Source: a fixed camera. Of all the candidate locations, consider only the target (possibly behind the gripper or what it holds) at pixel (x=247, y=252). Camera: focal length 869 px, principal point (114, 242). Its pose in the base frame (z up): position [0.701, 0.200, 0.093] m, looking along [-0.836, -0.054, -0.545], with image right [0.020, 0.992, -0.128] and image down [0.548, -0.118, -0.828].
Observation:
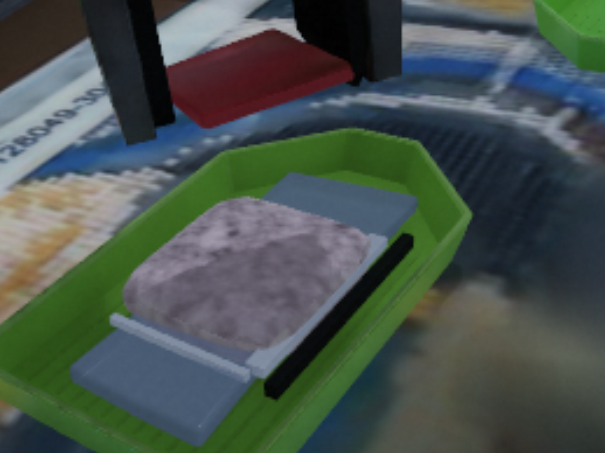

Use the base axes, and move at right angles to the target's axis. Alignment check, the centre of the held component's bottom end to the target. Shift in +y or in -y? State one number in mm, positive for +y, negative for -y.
-0.5

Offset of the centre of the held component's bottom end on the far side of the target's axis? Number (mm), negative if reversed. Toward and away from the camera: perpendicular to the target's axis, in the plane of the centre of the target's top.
-2.0

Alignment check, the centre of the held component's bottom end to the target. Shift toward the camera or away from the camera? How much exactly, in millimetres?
Away, 2.0 mm

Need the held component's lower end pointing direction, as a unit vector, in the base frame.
[0.07, 0.08, -0.99]

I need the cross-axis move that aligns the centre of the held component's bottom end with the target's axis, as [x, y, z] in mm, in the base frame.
[-2.1, -0.5, 0.0]

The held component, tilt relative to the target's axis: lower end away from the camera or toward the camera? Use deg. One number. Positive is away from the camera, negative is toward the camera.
-3

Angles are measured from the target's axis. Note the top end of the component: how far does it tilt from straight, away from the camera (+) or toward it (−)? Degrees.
3°

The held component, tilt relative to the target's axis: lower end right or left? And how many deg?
Right, 5°

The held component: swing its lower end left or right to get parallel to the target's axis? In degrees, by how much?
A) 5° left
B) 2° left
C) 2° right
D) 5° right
A

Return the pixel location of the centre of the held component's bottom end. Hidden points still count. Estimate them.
(243, 81)

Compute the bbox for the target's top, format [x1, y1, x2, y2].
[117, 186, 375, 337]

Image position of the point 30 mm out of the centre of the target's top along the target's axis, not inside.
(238, 80)

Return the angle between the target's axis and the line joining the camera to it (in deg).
55°

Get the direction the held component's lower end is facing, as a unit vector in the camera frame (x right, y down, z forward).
[0.21, 0.85, 0.48]

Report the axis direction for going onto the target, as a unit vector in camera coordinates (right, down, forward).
[0.13, 0.83, 0.55]

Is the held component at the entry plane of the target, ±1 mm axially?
No

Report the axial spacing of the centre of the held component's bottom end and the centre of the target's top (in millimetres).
30.6 mm

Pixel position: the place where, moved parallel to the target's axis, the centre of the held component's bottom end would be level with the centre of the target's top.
(252, 259)
